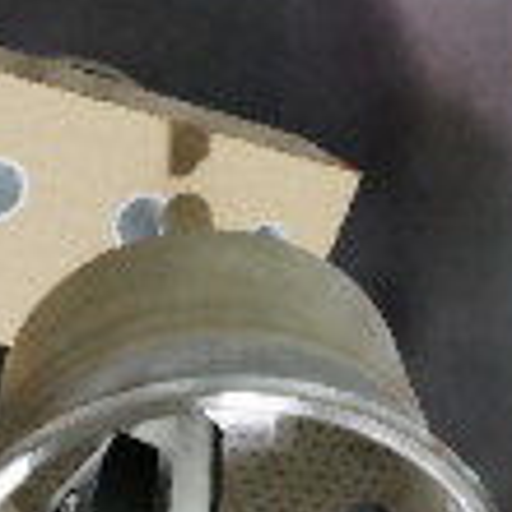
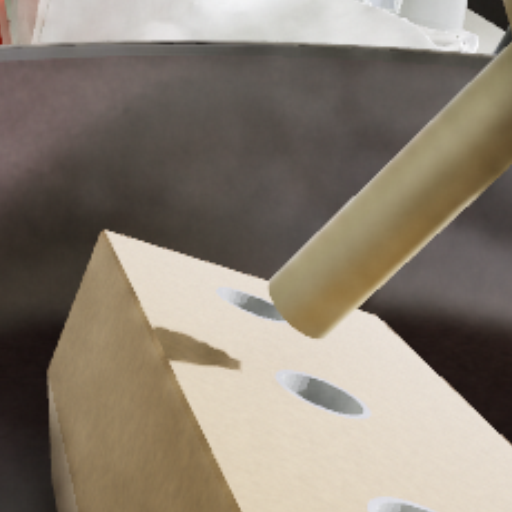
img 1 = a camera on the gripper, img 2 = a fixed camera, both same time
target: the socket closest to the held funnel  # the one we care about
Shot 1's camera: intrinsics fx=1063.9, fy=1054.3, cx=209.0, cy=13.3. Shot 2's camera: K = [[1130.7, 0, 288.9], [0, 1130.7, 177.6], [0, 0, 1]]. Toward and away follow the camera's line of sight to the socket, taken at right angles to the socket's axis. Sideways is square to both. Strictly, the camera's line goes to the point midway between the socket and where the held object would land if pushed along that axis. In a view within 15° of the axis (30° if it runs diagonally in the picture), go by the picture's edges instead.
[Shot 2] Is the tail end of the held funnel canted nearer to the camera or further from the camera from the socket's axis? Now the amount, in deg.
16 degrees nearer
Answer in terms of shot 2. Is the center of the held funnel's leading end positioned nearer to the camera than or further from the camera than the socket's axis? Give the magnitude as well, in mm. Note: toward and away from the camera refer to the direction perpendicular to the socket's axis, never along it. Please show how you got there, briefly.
Shot 2: leading end at [298, 307], socket at [323, 393]
Shot 1: leading end at [187, 215], socket at [141, 221]
Let g be the gap along the axis, d the offset away from shot 2's camera, and s the offset to the right in shot 2
s ≈ -6.9 mm
In shot 2 it looks 8.7 mm out along the axis: 0.96 g + 0.27 d + 0.01 s = 8.7
In shot 1 it looks 6.0 mm out along the axis: 0.61 g + 0.8 d - 0.01 s = 6.0
Solving: g = 9.0 mm, d = 0.6 mm
Answer: 0.6 mm further
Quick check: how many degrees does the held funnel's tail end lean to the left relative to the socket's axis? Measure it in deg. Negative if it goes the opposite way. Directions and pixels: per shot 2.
-22
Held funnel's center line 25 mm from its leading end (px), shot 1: [192, 285]
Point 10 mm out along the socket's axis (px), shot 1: [164, 242]
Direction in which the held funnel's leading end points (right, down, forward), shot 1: [-0.06, -0.31, 0.95]
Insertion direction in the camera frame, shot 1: [-0.50, -0.24, 0.83]
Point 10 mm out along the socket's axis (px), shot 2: [353, 321]
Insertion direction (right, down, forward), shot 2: [-0.37, 0.92, 0.11]
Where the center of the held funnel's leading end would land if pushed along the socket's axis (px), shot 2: [272, 370]
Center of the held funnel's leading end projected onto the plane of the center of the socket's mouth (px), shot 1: [166, 198]
